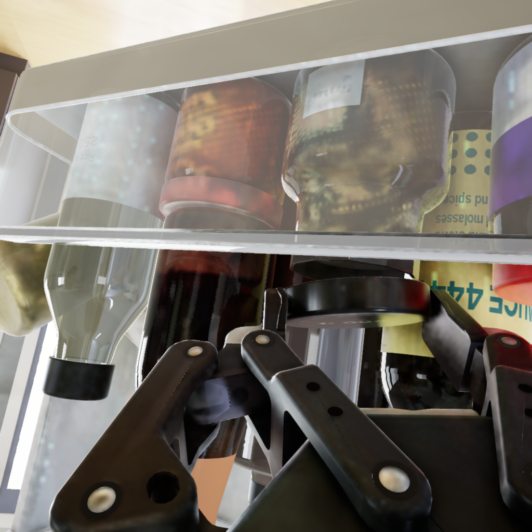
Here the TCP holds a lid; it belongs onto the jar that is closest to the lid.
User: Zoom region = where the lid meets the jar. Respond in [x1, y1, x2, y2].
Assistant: [220, 160, 460, 400]
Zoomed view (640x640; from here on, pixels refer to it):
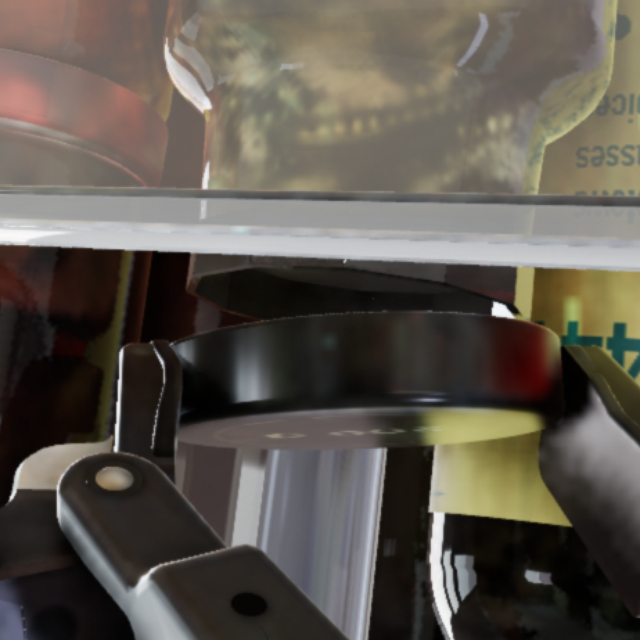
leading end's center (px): [350, 352]
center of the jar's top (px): [350, 309]
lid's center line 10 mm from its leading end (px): [354, 418]
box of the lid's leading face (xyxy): [156, 309, 559, 382]
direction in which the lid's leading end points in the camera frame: [-0.01, -0.97, 0.24]
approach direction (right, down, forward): [0.16, -0.97, 0.19]
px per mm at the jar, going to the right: 6.6
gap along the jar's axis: 7.4 mm
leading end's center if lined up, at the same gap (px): [344, 356]
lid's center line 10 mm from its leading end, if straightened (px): [342, 418]
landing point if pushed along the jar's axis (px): [356, 304]
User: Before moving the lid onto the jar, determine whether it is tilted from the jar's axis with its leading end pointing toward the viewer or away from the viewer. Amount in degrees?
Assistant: away, 1°
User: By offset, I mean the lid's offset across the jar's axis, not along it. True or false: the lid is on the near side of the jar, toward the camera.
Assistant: True
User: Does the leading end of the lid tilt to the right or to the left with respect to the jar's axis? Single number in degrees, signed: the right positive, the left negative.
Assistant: -10
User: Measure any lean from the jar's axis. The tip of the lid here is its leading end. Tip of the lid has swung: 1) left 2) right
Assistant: 1
